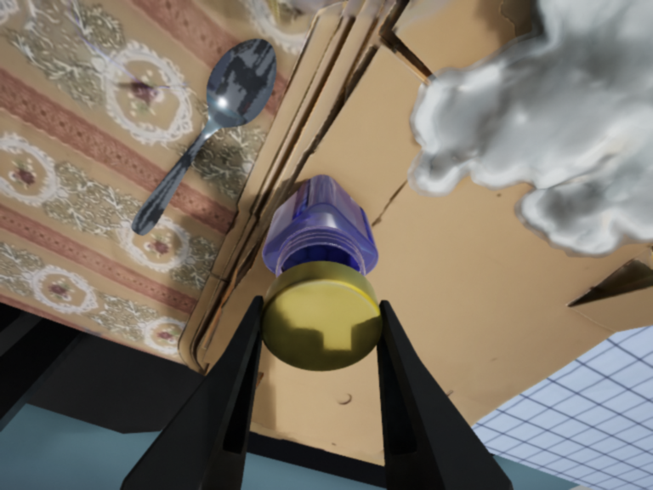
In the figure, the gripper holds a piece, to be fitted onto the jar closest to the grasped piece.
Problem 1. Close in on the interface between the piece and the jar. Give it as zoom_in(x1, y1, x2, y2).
zoom_in(230, 160, 440, 370)
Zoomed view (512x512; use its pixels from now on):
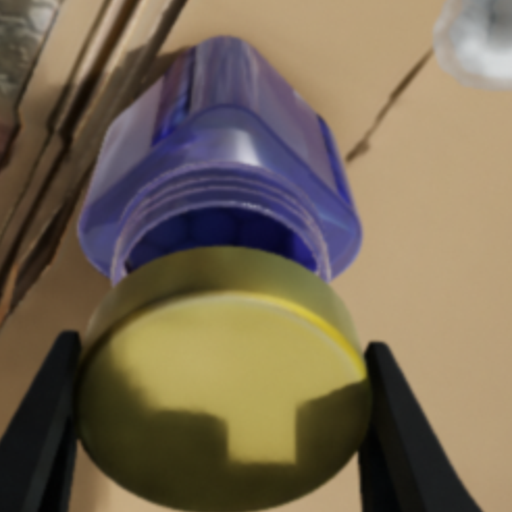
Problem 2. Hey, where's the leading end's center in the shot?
(222, 362)
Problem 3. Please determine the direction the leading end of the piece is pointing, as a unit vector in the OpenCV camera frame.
[-0.02, -0.48, 0.88]
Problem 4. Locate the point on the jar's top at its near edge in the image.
(221, 199)
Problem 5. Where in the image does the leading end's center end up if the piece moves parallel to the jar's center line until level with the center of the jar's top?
(222, 285)
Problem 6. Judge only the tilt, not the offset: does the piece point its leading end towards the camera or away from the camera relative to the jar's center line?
away
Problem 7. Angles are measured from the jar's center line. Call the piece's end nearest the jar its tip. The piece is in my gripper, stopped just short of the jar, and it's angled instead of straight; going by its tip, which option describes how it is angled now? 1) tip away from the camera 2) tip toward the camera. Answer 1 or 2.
1
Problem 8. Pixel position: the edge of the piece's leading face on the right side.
(359, 361)
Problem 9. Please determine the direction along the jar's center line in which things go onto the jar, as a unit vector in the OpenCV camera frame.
[-0.01, -0.52, 0.85]
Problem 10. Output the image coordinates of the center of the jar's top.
(220, 292)
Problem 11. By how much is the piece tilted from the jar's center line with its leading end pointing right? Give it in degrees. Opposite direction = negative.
0
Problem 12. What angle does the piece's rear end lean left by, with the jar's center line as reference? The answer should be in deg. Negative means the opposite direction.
0
